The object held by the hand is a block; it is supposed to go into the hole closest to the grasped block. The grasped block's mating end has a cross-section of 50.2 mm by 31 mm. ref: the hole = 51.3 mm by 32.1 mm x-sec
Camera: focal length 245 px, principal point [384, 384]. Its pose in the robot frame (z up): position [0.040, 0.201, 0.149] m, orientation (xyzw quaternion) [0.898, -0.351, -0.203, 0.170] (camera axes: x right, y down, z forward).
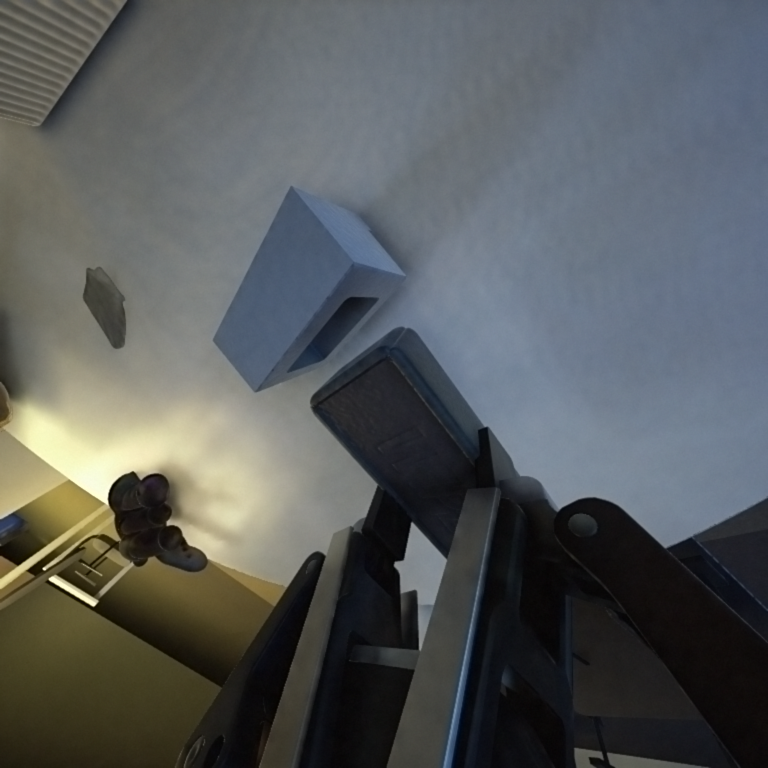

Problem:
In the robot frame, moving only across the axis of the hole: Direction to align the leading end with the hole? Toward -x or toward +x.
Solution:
-x
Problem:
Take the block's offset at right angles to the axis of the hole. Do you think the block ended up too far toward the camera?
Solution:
Yes
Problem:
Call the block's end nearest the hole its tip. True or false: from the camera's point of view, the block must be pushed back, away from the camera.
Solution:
True
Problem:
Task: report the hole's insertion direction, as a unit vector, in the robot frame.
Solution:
[0.00, 0.98, -0.21]
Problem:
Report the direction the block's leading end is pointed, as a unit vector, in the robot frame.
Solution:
[0.12, 0.99, -0.01]
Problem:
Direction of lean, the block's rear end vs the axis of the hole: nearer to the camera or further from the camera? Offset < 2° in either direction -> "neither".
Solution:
Further
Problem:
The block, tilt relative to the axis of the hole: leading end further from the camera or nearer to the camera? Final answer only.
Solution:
Nearer
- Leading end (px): [354, 360]
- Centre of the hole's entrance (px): [333, 335]
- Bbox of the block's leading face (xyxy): [305, 322, 401, 400]
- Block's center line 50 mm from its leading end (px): [422, 444]
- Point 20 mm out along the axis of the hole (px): [358, 366]
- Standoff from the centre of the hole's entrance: 18.8 mm
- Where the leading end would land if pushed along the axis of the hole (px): [326, 326]
